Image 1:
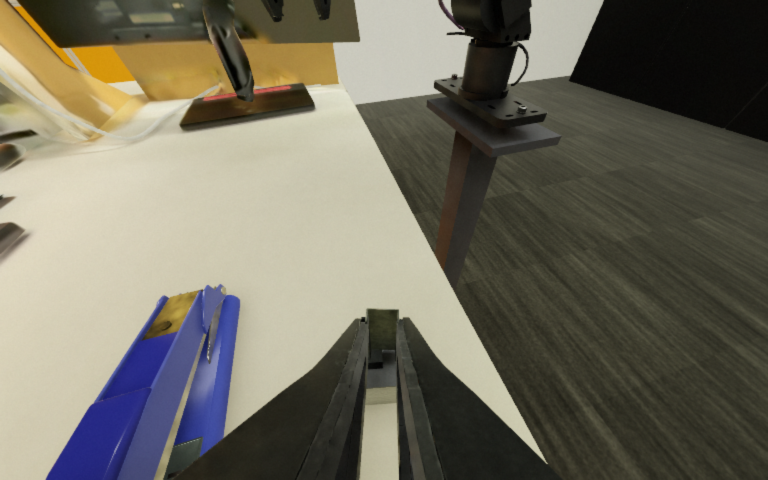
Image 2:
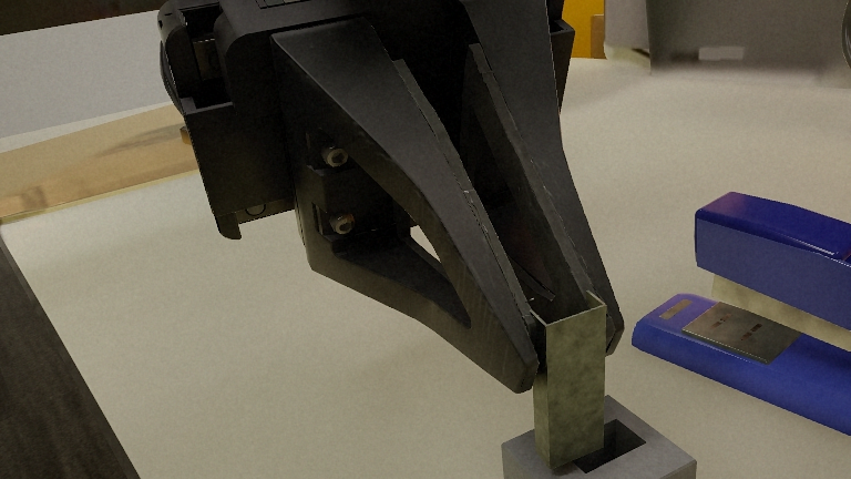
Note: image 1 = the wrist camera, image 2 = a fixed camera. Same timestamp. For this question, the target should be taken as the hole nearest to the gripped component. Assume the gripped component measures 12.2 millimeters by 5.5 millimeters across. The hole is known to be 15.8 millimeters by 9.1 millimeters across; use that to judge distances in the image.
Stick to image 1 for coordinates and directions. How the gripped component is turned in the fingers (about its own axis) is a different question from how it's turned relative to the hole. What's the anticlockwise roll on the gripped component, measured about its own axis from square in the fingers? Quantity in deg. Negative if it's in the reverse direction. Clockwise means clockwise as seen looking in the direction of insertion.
-0.9

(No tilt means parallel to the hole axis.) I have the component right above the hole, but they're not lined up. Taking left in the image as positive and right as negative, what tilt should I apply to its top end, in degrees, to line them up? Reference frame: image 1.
2.9°

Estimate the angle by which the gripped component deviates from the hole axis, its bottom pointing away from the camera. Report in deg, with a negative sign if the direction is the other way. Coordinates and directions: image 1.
-3.7

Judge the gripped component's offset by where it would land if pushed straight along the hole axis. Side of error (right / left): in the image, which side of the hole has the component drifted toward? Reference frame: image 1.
Right

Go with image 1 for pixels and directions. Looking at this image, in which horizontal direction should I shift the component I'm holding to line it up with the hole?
To the left.

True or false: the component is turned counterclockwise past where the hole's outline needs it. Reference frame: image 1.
False

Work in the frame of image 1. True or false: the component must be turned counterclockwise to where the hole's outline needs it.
True
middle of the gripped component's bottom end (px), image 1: (383, 354)
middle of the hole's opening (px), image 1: (365, 359)
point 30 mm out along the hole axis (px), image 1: (358, 332)
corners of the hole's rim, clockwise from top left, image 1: (349, 350), (381, 347), (382, 368), (348, 370)
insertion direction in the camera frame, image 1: [0.04, 0.69, 0.72]
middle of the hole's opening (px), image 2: (601, 444)
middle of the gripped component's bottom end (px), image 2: (569, 449)
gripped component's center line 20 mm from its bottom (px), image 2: (568, 370)
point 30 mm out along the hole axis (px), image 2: (600, 318)
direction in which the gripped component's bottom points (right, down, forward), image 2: [0.11, 0.88, 0.47]
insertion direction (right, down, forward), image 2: [0.11, 0.91, 0.40]
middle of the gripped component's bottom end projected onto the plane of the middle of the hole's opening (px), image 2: (570, 461)
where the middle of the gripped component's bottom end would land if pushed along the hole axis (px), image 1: (383, 357)

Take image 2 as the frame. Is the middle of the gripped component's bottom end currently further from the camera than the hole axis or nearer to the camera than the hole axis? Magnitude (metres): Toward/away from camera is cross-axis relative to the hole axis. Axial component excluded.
0.0055 m nearer

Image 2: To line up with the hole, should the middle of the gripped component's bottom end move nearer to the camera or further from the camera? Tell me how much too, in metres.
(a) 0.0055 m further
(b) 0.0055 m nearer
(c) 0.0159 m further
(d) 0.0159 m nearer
a
